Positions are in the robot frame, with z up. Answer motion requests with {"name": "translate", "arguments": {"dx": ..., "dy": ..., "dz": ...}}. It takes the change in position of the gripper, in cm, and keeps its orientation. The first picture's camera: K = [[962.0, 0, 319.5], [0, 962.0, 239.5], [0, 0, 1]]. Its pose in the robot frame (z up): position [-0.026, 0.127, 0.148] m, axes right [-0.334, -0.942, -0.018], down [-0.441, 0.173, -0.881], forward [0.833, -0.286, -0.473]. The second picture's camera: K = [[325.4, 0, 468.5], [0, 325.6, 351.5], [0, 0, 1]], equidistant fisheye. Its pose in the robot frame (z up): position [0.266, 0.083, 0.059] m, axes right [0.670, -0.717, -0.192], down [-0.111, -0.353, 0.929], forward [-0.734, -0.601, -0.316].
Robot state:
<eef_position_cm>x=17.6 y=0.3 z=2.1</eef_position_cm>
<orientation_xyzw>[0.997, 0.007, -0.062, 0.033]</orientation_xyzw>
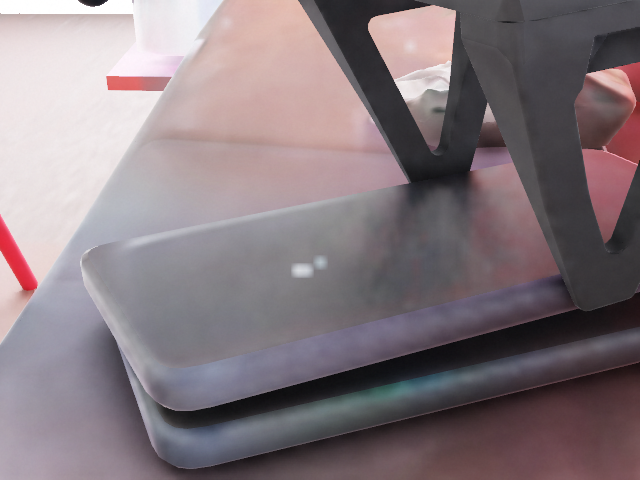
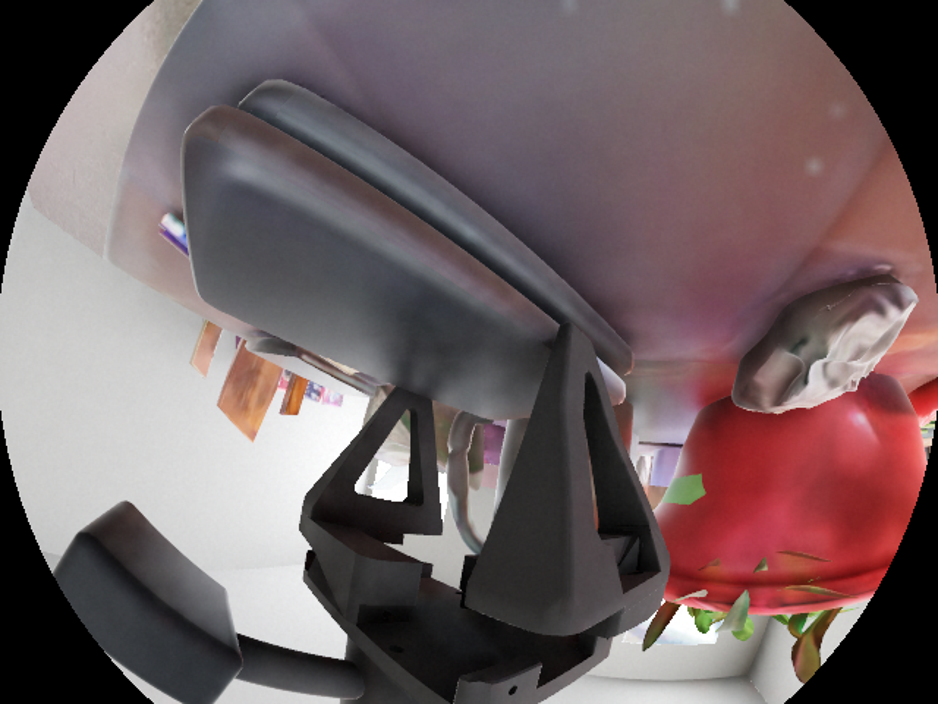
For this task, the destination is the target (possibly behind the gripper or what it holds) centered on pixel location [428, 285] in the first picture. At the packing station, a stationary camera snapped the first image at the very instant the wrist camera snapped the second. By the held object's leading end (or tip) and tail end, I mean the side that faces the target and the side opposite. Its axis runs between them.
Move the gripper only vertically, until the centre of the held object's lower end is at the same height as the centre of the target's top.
{"name": "translate", "arguments": {"dx": 0.0, "dy": 0.0, "dz": -0.8}}
